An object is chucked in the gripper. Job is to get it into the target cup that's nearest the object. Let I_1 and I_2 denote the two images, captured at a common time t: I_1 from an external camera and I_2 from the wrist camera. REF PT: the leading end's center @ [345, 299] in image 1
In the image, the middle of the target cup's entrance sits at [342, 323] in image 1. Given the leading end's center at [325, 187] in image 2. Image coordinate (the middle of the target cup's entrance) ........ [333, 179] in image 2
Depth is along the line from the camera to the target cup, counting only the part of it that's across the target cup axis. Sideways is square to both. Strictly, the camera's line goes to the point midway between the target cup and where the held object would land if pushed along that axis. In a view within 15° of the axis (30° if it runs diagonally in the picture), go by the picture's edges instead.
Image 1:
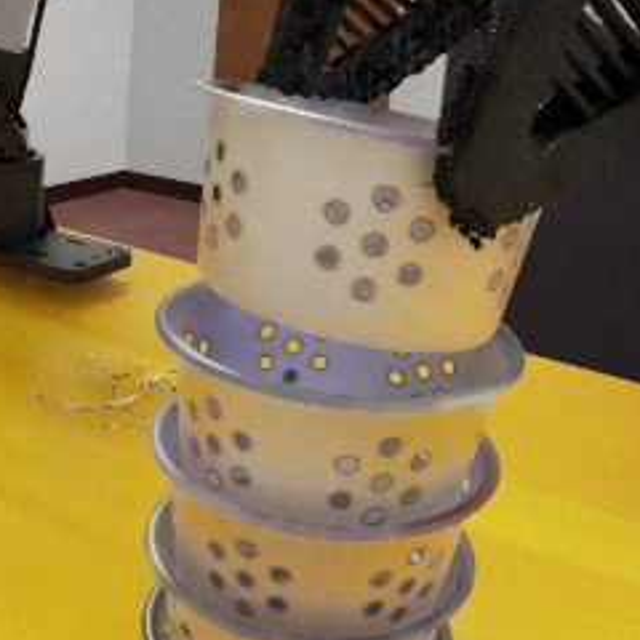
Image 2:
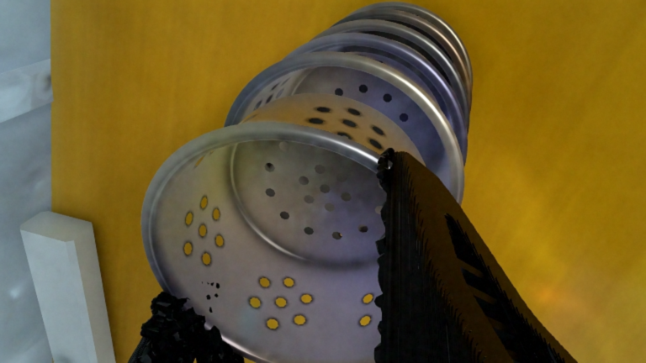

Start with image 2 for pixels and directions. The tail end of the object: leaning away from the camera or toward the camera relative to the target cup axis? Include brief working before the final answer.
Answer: Leading end at [325, 187]
30 mm back along its center line: [298, 255]
If it were straight, that would be at [289, 245]
The difference has a component of 5.0 px away from the camera
At about 3.27 px/mm, that's 5.0 / 3.27 = 1.5 mm
Its tail end leans asin(1.5 / 30) = 3° that way, so its leading end points toward the camera
=> away
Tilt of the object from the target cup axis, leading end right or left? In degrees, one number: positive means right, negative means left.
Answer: -6
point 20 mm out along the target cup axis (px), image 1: [354, 226]
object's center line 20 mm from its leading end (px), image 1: [367, 200]
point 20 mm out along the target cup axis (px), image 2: [313, 212]
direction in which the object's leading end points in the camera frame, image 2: [0.22, -0.53, 0.82]
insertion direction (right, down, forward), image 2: [0.28, -0.44, 0.85]
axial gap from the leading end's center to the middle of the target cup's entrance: 5.5 mm
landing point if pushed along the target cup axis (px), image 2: [330, 179]
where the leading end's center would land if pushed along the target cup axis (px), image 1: [342, 325]
